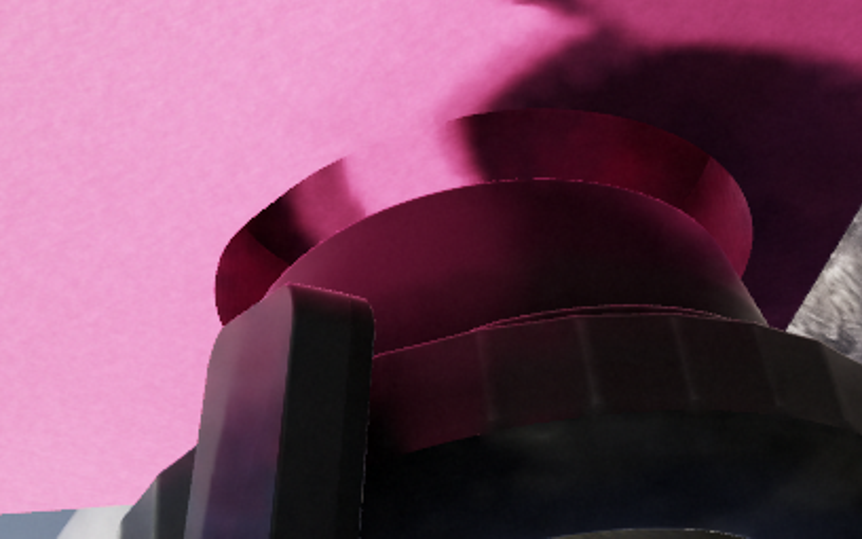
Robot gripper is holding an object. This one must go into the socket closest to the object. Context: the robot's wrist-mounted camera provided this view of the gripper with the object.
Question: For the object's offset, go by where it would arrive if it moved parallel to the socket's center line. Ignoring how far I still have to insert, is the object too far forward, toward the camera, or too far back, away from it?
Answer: It's too far forward.
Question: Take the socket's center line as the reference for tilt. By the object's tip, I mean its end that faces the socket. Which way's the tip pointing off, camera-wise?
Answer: Away from the camera.
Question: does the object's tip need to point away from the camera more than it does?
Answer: no
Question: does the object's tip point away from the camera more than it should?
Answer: yes
